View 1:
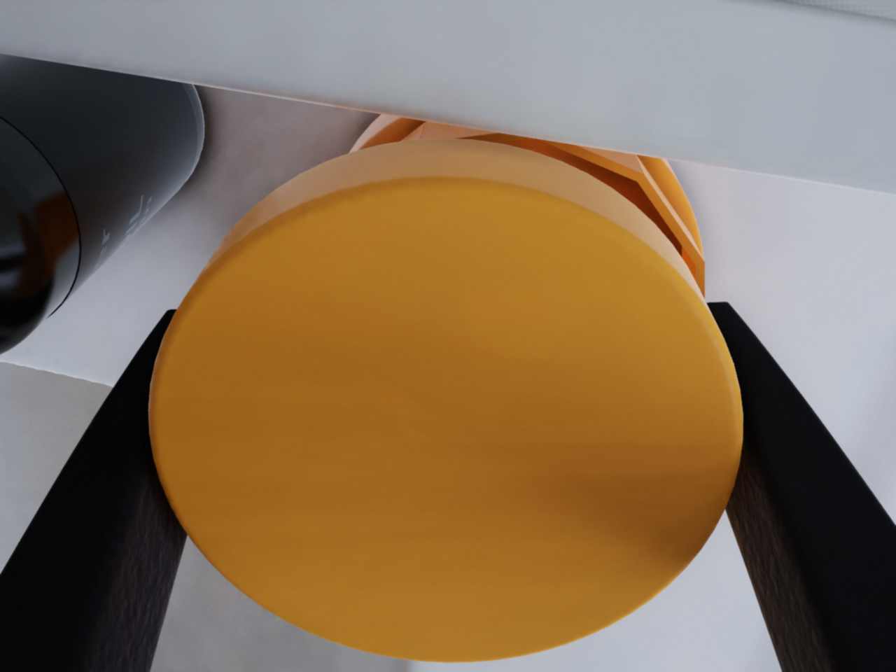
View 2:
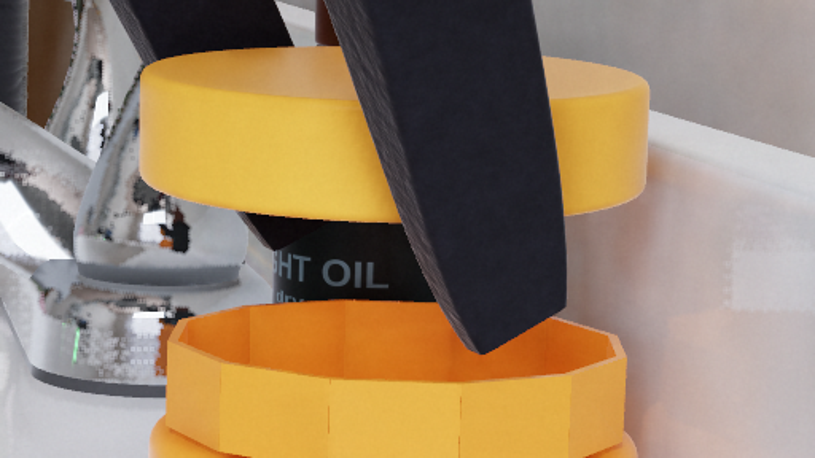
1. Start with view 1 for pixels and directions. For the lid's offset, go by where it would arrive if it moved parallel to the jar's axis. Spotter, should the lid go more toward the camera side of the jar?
No

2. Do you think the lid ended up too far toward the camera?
Yes

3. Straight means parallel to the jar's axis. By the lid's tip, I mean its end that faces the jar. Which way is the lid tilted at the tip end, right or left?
Left

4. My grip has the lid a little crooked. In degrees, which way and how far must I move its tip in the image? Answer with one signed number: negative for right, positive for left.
-2°

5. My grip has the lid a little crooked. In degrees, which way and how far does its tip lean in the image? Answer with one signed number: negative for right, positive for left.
2°

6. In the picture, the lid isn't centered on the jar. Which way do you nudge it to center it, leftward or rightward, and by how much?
Rightward, 7.6 mm
